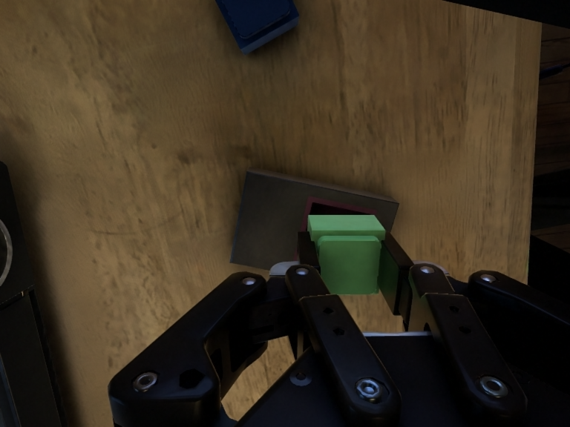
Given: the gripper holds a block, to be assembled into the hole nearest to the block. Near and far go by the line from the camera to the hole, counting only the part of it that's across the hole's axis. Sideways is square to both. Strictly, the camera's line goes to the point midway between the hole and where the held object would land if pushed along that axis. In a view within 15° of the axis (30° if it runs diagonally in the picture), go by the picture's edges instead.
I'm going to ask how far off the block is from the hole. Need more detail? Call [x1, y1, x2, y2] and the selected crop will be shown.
[270, 150, 430, 310]
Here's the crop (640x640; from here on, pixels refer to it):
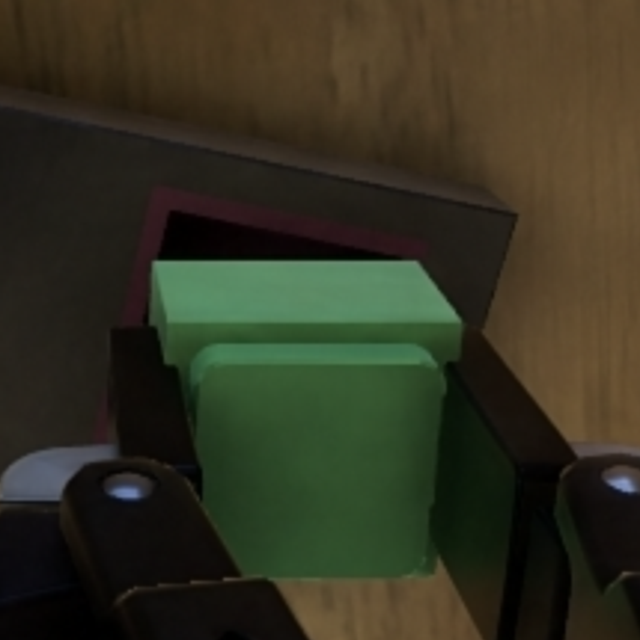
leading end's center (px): [277, 380]
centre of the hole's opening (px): [257, 344]
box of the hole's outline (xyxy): [116, 209, 403, 472]
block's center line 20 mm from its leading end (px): [307, 456]
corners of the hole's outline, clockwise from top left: [169, 209], [403, 257], [341, 472], [116, 428]
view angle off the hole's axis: 20.4°
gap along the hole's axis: 23.0 mm
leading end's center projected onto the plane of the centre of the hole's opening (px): [252, 322]
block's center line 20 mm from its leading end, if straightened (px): [303, 444]

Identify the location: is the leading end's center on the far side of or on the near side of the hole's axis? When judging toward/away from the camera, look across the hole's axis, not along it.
near side

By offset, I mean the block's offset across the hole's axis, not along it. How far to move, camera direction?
3.2 mm away from the camera.

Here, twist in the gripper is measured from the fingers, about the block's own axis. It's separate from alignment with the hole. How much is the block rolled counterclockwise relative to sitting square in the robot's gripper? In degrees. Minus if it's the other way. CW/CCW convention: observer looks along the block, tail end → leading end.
-0.7

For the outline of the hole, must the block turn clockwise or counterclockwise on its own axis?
clockwise

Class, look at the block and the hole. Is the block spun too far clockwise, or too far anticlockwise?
anticlockwise

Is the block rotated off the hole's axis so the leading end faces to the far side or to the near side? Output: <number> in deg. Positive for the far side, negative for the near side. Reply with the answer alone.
-4.3

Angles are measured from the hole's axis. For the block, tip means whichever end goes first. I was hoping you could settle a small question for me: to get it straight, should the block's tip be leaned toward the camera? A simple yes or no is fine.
No
